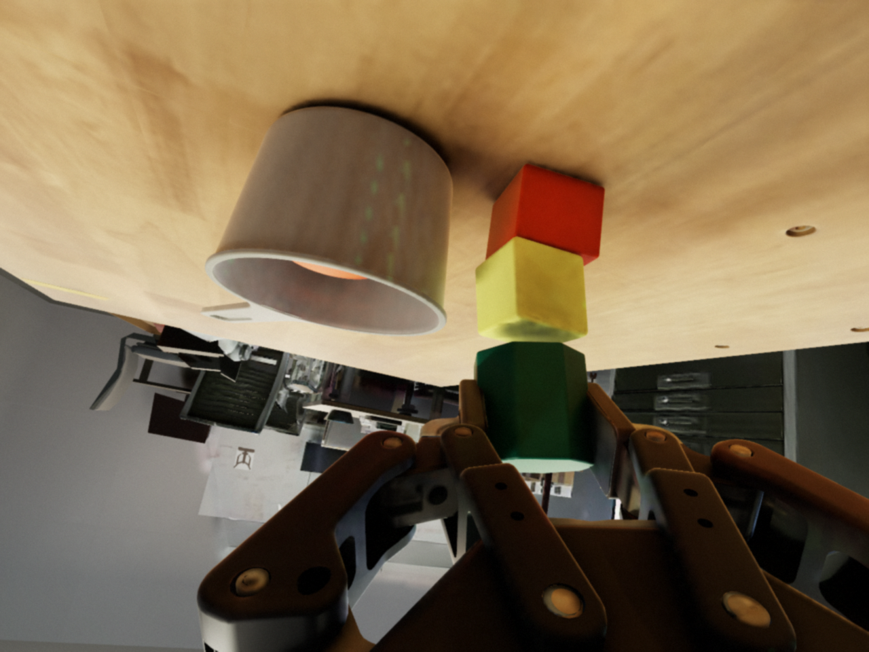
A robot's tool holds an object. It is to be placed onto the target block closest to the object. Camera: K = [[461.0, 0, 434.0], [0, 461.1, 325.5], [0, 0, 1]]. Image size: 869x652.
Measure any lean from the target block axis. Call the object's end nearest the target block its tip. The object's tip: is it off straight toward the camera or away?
Away, by 8°.
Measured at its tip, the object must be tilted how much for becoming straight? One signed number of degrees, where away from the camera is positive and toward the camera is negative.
-8°
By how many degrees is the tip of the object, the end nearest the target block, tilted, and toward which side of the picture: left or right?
10° to the left
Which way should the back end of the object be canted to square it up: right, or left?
It should be canted left.
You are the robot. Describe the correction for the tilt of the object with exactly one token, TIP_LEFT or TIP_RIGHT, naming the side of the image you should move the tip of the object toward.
TIP_RIGHT
